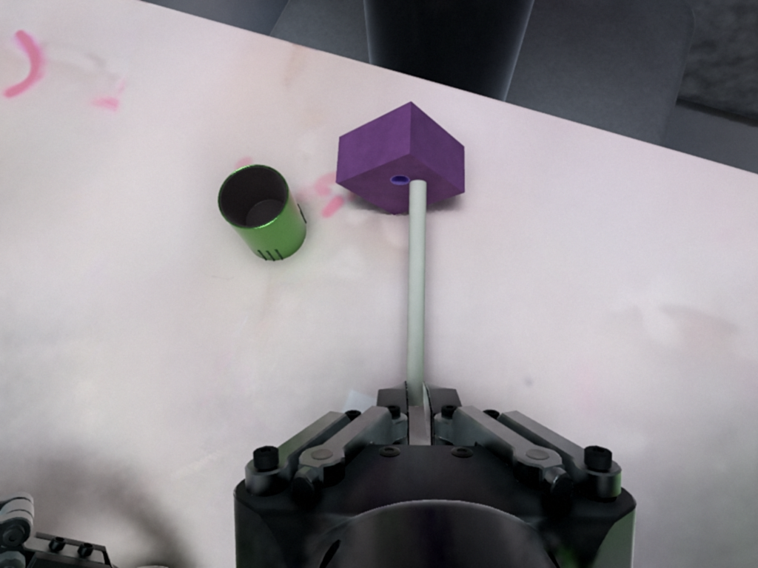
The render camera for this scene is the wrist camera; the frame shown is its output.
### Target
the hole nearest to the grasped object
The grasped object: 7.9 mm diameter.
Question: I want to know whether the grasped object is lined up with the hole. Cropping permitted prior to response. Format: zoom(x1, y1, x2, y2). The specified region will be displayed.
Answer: zoom(360, 120, 480, 240)
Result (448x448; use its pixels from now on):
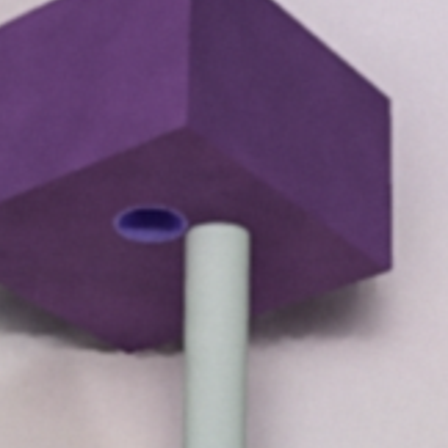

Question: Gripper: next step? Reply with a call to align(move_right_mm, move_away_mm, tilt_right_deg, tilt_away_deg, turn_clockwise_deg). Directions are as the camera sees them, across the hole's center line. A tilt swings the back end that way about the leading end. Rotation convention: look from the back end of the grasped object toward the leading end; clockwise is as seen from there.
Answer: align(-8.7, 7.6, -1, -12, 0)

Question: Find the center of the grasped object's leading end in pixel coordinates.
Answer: (217, 231)

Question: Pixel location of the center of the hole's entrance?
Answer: (150, 224)

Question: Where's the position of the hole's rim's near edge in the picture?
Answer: (150, 207)

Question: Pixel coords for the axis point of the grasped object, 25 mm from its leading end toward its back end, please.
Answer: (214, 424)

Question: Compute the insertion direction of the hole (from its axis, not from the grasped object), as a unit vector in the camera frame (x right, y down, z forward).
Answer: [0.04, -0.95, 0.29]

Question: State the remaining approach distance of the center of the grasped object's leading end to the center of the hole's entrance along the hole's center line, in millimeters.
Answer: 5 mm

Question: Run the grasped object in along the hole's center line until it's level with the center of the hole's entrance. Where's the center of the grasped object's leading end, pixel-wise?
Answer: (218, 196)
